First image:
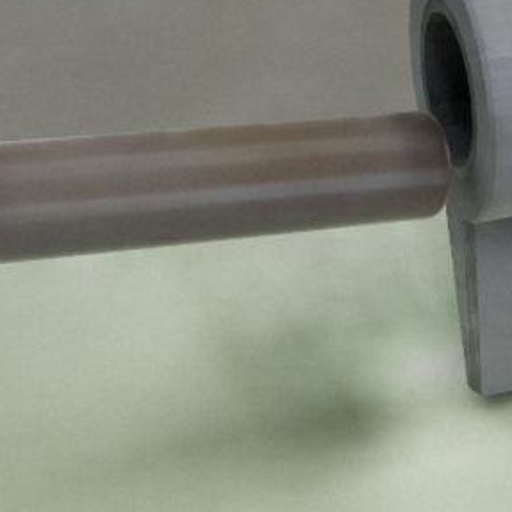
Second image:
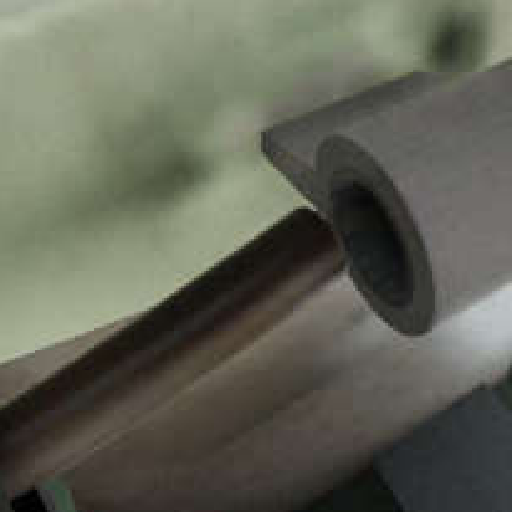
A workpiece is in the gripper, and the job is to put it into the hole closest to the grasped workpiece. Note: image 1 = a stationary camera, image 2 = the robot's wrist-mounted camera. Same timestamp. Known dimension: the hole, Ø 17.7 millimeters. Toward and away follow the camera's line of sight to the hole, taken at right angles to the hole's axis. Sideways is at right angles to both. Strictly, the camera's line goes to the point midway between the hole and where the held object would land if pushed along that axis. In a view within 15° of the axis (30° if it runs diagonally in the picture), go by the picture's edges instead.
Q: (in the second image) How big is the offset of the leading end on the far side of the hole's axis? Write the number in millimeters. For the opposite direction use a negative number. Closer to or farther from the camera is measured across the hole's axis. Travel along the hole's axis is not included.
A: 7.4
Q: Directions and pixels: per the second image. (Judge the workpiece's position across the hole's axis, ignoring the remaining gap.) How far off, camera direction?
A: 7.4 mm too far from the camera.
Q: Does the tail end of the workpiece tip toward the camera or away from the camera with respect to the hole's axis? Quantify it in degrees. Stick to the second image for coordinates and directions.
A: 0 deg
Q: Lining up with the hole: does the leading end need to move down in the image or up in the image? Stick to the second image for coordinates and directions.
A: Down
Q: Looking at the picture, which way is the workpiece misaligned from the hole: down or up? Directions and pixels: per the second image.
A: Up
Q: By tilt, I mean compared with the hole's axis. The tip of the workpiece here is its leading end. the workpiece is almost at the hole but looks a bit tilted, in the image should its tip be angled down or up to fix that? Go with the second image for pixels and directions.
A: its tip should be angled down.
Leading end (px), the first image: [431, 164]
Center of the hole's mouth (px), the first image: [447, 89]
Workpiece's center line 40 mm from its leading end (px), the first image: [77, 196]
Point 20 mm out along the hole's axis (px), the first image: [272, 116]
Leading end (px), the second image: [324, 237]
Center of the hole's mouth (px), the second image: [369, 238]
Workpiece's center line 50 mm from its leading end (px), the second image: [33, 437]
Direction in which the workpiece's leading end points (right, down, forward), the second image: [0.80, -0.51, 0.30]
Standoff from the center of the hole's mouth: 3.2 mm
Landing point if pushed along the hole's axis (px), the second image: [343, 228]
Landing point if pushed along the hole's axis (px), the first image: [458, 159]
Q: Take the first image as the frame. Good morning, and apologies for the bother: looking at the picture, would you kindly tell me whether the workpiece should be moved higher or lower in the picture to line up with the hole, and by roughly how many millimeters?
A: Higher, by 7.9 mm
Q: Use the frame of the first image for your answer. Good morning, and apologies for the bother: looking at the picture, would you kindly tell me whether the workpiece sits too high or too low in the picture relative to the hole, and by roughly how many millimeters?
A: Too low, by 7.9 mm
